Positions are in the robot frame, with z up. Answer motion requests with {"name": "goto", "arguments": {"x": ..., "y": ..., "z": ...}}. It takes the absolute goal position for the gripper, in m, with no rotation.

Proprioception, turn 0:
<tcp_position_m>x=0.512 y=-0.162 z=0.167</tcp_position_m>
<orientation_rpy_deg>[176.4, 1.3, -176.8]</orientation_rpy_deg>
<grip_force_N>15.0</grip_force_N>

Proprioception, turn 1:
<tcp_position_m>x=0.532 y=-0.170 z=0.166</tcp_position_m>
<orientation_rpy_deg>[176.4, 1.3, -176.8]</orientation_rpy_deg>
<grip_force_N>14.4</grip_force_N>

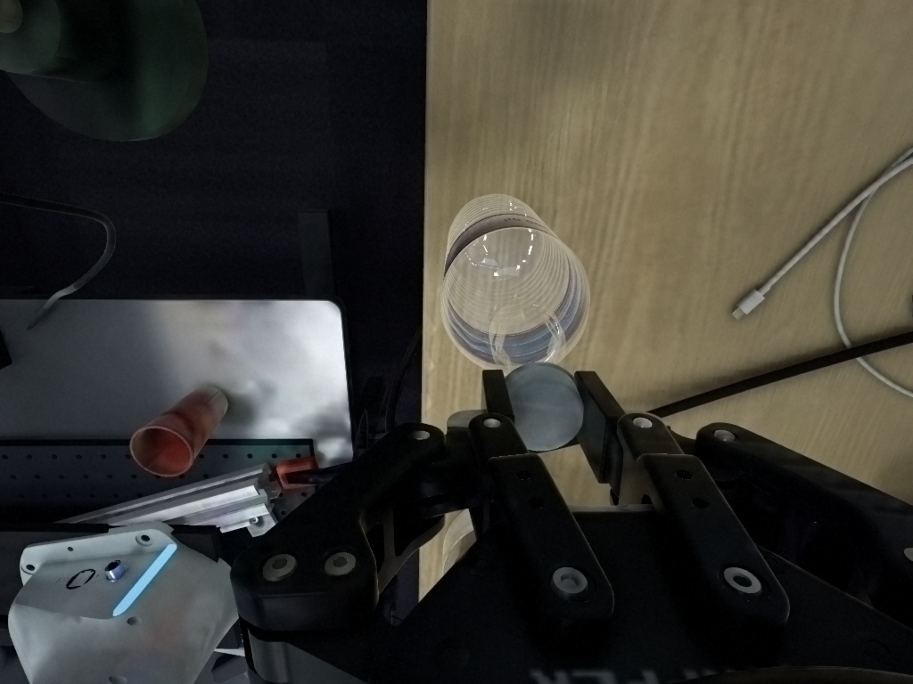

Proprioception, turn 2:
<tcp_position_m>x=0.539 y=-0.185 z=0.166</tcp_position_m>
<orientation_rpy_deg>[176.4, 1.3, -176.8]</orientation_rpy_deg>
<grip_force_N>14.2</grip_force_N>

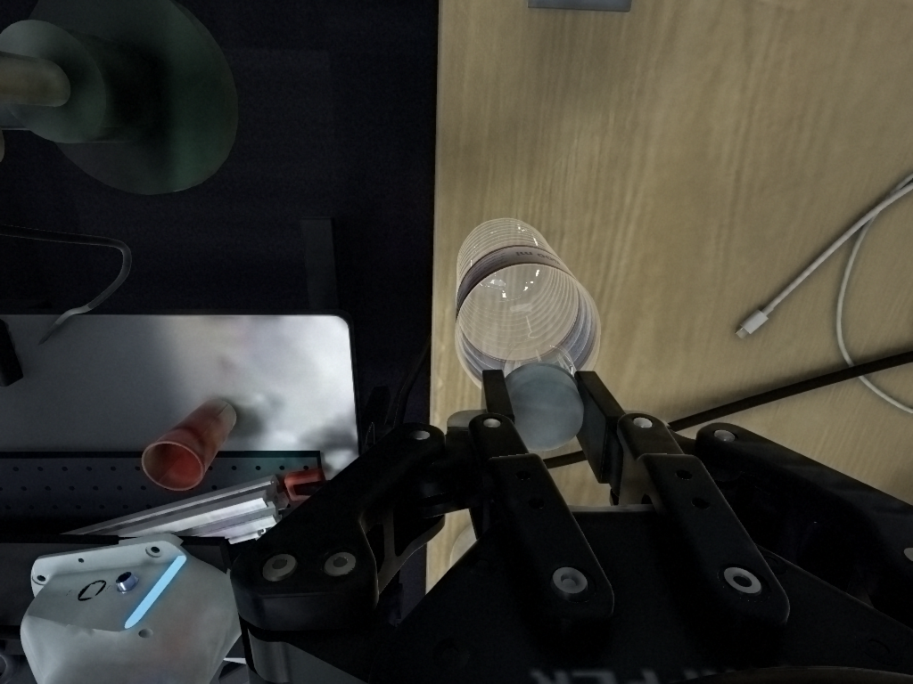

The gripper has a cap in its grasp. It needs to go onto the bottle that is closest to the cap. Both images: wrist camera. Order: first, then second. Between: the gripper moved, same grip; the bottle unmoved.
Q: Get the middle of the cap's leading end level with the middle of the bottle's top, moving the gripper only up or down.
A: {"name": "goto", "arguments": {"x": 0.539, "y": -0.185, "z": 0.163}}

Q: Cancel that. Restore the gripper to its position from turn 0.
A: {"name": "goto", "arguments": {"x": 0.512, "y": -0.162, "z": 0.167}}
